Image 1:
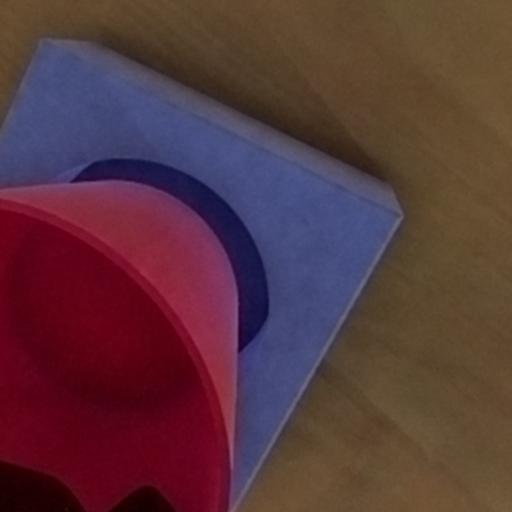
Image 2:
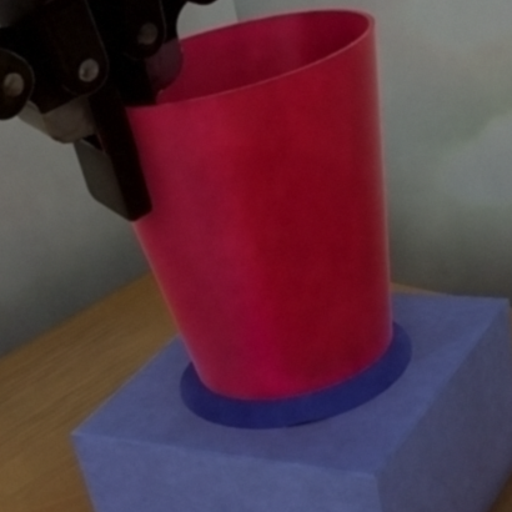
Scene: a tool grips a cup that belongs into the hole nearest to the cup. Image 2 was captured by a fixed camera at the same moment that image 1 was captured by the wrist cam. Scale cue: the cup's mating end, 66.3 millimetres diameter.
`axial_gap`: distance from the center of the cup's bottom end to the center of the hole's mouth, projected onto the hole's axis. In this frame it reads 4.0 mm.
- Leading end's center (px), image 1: (119, 296)
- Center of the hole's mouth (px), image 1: (126, 296)
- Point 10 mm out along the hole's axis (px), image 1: (117, 306)
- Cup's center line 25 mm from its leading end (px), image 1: (88, 327)
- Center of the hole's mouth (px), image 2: (294, 364)
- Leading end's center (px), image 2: (294, 350)
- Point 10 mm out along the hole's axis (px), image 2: (287, 333)
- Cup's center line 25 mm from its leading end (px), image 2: (275, 270)
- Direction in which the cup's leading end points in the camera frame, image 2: [0.24, 0.86, 0.45]
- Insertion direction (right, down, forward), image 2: [0.22, 0.84, 0.49]
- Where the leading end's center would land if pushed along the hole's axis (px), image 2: (297, 362)
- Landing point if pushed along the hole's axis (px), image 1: (122, 292)

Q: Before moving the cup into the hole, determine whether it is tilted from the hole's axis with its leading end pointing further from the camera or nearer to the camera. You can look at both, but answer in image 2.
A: Nearer

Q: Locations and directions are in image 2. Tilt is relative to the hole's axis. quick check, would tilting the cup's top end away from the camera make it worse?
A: yes

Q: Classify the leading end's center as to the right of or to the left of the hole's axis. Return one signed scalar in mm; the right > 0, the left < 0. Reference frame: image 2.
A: 0.9

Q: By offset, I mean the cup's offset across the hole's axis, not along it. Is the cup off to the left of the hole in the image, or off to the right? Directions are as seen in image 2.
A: It's off to the right.

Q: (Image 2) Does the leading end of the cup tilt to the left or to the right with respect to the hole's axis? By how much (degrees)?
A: 1° right

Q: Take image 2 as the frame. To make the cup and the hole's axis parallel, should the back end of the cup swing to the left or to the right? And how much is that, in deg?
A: 1° right

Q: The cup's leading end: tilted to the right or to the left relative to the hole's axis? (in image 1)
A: Right

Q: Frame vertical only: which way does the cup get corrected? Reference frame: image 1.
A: Toward the bottom

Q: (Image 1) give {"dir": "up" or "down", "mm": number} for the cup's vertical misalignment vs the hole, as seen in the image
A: {"dir": "up", "mm": 0.8}

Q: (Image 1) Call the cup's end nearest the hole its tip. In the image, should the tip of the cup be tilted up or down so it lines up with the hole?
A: down

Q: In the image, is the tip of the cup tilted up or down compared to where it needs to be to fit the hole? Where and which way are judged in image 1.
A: up
